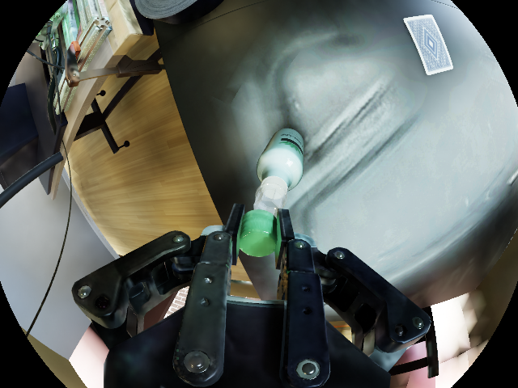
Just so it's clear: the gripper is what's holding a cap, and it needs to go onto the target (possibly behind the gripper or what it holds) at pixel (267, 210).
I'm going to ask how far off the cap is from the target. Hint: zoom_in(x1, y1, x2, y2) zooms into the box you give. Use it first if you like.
zoom_in(210, 170, 310, 270)
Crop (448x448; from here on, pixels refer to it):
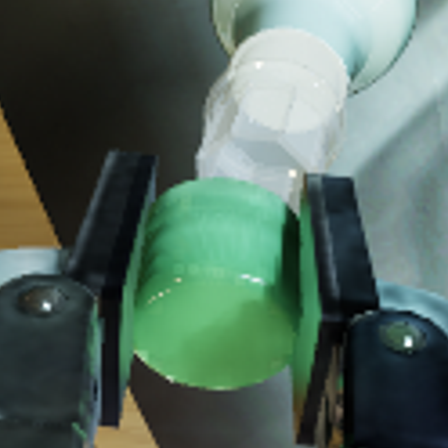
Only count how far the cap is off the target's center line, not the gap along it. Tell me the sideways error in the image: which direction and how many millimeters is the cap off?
Left, 2 mm
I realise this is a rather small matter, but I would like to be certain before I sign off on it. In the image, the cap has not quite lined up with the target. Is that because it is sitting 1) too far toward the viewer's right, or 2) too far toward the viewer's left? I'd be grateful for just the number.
2
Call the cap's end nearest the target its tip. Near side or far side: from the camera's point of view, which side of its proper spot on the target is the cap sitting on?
Far side
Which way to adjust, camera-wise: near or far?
Near.
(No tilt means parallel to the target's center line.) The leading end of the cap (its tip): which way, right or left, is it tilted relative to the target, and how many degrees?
Left, 11°
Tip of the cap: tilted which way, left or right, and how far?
11° to the left
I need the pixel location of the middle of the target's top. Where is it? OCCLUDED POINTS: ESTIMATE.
(256,182)
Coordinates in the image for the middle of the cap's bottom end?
(220,240)
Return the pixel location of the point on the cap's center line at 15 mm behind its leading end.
(216,313)
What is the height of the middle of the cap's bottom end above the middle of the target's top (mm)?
12 mm
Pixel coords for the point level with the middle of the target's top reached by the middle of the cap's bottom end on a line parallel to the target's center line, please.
(236,192)
